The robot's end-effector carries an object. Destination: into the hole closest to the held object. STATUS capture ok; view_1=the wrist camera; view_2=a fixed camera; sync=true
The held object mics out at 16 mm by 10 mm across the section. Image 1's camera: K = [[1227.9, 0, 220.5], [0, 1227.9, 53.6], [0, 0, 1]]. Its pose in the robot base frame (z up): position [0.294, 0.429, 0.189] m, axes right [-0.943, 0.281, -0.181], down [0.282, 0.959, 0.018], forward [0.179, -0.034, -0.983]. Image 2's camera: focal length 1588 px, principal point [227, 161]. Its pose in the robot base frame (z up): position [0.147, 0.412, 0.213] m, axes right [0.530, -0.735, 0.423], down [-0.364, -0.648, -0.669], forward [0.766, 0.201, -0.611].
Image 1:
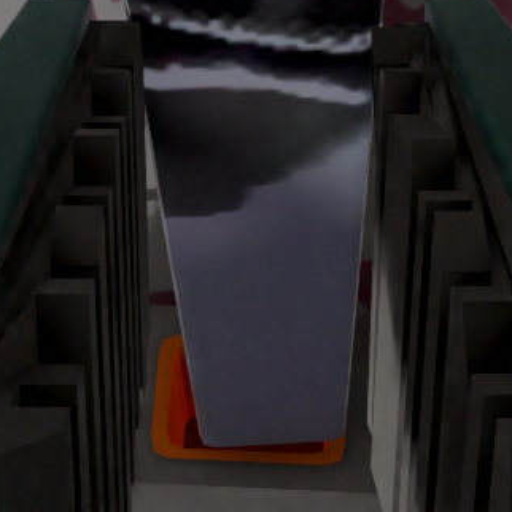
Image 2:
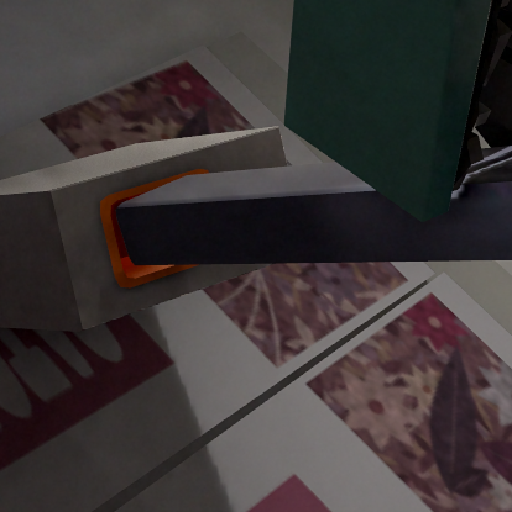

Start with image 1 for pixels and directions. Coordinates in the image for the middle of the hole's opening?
[249, 397]
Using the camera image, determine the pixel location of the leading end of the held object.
[270, 403]
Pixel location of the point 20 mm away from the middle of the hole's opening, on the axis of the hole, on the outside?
[246, 323]
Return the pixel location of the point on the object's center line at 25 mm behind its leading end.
[266, 304]
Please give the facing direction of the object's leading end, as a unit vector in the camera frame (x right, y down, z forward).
[0.05, 0.60, 0.80]
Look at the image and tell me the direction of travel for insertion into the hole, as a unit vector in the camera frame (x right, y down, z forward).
[0.04, 0.60, 0.80]
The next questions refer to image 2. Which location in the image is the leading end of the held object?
[160, 219]
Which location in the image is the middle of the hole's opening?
[164, 227]
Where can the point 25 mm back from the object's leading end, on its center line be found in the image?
[262, 214]
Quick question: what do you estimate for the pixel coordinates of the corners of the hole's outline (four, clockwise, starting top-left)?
[107, 203], [202, 175], [219, 250], [125, 281]
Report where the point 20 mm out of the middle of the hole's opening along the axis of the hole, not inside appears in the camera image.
[242, 223]
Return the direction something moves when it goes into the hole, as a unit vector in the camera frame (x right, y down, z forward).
[-0.59, 0.06, 0.80]
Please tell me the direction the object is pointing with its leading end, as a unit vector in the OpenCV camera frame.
[-0.60, 0.06, 0.80]
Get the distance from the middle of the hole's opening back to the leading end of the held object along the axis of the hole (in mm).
3.1
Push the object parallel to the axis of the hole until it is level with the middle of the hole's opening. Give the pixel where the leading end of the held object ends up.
[149, 220]
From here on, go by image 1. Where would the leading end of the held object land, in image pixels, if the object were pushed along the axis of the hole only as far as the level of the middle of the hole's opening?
[270, 413]
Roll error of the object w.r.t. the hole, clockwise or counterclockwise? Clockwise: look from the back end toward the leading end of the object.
Counterclockwise
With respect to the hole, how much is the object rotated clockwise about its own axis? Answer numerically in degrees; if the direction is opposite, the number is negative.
-5
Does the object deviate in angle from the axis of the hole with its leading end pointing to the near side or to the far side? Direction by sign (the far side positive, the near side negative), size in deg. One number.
0
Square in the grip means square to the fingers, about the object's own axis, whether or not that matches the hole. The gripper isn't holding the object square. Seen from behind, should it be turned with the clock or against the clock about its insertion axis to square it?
It should be turned with the clock.
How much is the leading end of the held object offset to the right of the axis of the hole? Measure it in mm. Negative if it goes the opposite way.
+2.3
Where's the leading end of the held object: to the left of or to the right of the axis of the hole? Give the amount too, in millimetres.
2.3 mm right
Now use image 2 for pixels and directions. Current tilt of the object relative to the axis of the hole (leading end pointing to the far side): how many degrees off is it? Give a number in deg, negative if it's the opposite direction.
-1
